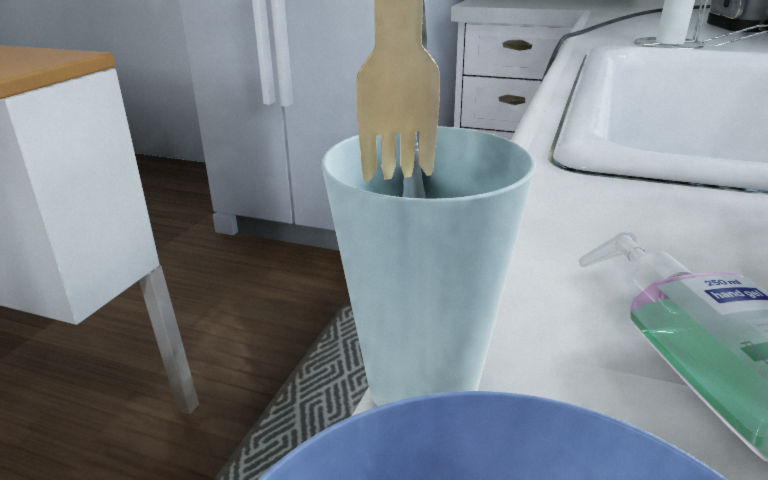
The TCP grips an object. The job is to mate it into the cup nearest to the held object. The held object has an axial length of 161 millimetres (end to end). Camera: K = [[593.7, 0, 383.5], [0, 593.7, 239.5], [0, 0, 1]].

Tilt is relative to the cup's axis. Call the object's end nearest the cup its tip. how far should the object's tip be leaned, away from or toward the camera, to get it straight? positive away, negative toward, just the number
-14°

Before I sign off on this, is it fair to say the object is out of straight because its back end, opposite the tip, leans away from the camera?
No

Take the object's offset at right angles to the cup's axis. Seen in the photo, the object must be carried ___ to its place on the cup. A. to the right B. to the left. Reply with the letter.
A

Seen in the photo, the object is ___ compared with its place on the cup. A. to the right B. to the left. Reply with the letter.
B

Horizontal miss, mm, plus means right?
-12 mm

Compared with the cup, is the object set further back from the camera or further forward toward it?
Further forward

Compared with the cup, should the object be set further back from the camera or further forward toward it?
Further back

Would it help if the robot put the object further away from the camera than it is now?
Yes
